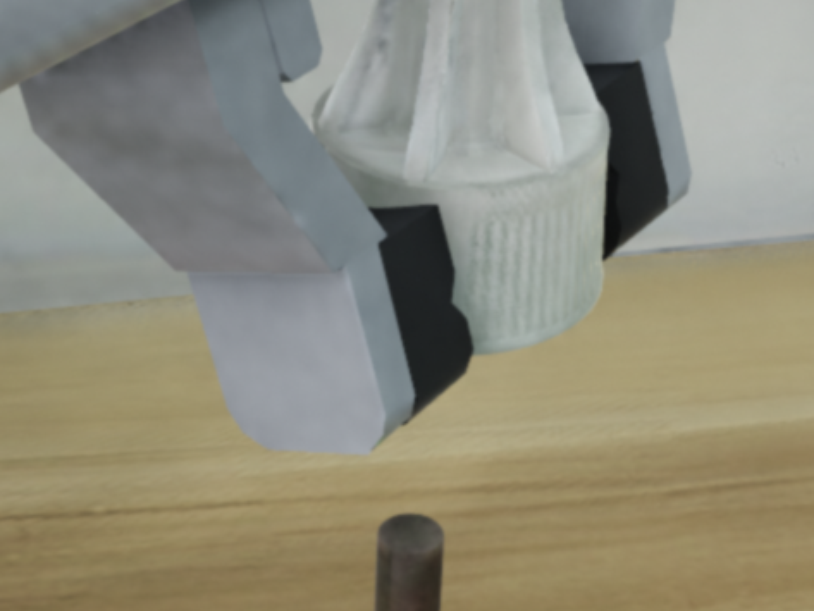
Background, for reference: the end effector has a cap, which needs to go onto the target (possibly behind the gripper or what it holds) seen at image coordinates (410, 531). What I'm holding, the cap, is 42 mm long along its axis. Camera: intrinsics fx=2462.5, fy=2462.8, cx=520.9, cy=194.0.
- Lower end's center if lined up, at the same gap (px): (423, 270)
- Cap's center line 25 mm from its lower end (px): (464, 41)
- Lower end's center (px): (452, 278)
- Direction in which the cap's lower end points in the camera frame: [-0.06, 0.88, 0.48]
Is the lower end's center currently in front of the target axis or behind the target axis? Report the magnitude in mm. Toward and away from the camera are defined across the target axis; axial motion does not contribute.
In front, 1.2 mm
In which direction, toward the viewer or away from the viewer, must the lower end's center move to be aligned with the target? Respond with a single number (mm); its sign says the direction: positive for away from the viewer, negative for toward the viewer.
+1.2
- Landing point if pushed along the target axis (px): (438, 540)
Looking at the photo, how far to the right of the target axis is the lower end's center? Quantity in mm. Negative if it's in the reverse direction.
+2.8
